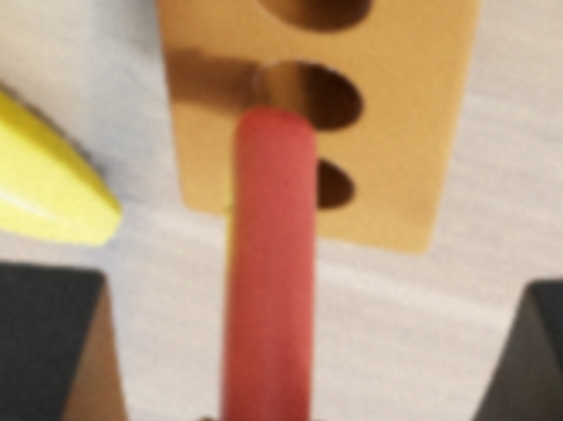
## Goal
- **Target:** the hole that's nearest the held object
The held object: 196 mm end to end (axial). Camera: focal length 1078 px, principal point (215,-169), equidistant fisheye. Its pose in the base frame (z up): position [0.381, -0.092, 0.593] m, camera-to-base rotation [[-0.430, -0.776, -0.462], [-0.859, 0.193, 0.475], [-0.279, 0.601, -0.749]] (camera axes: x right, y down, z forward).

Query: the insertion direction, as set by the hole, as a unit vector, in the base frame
[0.00, 0.00, -1.00]
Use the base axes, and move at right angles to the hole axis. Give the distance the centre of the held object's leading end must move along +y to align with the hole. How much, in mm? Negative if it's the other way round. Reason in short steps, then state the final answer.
Move right ≈ 4.5 mm, along [-0.55, -0.83, 0.00]
Move to the far side ≈ -0.9 mm, along [-0.83, 0.55, 0.00]
y: 4.5 × -0.83 + -0.9 × 0.55 = -4.2 mm
=> -4.2
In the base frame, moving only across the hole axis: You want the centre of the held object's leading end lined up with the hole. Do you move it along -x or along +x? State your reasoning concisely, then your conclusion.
Move right ≈ 4.5 mm, along [-0.55, -0.83, 0.00]
Move to the far side ≈ -0.9 mm, along [-0.83, 0.55, 0.00]
x: 4.5 × -0.55 + -0.9 × -0.83 = -1.7 mm
=> -x
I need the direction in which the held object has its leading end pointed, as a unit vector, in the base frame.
[0.09, 0.13, -0.99]
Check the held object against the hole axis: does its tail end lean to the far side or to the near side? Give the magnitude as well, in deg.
0°
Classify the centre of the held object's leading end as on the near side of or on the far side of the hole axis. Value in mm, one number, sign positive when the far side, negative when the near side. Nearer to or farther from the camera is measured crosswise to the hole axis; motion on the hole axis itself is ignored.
0.9
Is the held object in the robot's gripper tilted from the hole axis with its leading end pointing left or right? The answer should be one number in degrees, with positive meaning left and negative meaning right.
9
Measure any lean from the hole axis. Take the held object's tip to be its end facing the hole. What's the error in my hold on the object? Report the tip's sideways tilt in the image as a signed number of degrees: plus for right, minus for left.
-9°
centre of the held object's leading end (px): (273,119)
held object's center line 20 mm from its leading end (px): (261,217)
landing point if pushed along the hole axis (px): (281,93)
